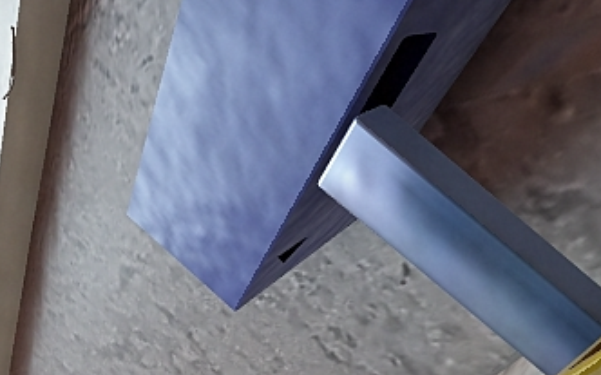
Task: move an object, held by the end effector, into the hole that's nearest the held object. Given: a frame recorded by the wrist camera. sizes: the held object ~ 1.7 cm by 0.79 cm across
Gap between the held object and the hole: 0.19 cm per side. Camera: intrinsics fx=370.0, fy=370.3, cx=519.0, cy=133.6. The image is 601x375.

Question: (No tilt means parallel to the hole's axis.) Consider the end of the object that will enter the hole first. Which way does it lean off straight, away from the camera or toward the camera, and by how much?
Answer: Toward the camera, 2.0°

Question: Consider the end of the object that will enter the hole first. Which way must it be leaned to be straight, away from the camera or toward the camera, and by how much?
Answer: Away from the camera, 2.0°

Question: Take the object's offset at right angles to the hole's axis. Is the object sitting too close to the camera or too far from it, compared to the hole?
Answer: Too close

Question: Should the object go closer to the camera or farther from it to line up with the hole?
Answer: Farther

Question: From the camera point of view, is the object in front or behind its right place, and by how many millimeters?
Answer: In front, 5.5 mm

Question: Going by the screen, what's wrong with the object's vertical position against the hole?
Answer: It's low
